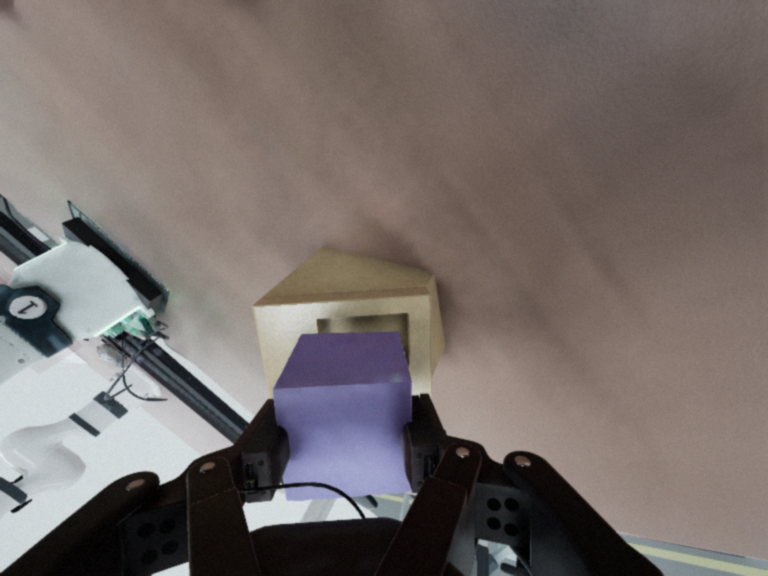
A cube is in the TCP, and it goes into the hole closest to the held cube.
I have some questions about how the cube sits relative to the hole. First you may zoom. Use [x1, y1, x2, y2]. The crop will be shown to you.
[230, 250, 460, 480]
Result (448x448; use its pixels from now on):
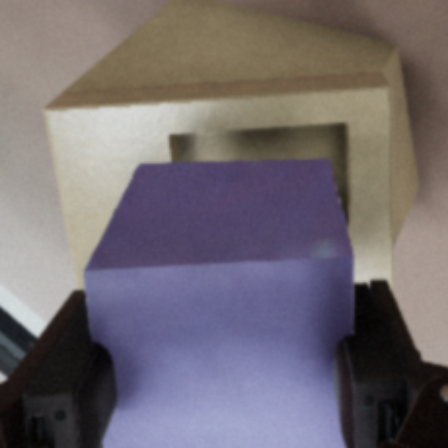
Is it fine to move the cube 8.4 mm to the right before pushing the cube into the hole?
No. Roll the cube 3° anticlockwise, as seen from its back end. Then make that move, and slide it straight in.
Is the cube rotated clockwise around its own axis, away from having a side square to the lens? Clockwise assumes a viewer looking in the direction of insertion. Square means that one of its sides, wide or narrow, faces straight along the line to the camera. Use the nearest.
No
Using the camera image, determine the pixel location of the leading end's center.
[237, 241]
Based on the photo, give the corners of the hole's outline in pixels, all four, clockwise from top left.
[167, 134], [348, 122], [354, 273], [187, 284]
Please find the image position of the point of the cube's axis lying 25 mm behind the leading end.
[233, 287]
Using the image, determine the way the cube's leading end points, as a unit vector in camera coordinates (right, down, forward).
[-0.06, -0.25, 0.97]
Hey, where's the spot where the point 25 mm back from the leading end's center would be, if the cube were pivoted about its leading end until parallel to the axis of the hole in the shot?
[230, 290]
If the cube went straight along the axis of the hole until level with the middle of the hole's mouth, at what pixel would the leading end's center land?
[242, 201]
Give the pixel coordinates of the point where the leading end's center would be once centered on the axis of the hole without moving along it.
[262, 246]
